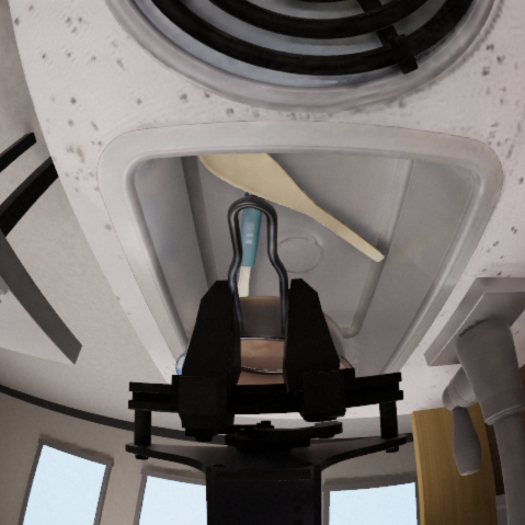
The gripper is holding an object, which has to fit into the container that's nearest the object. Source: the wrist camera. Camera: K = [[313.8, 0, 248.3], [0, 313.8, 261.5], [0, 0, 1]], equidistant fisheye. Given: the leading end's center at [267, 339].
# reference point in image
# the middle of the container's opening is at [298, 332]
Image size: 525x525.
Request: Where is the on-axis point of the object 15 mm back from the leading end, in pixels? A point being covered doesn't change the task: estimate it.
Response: [265, 361]

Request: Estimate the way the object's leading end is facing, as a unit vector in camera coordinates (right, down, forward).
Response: [0.09, -0.70, 0.71]

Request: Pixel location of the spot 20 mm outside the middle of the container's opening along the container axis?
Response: [298, 359]

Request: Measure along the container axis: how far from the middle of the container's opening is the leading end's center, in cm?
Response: 1.14 cm

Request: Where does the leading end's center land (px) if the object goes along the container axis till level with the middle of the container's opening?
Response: [268, 323]

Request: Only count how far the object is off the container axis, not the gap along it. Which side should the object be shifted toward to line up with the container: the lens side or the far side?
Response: the far side

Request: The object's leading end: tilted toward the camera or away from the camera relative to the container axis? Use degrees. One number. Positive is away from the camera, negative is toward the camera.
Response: 0.1
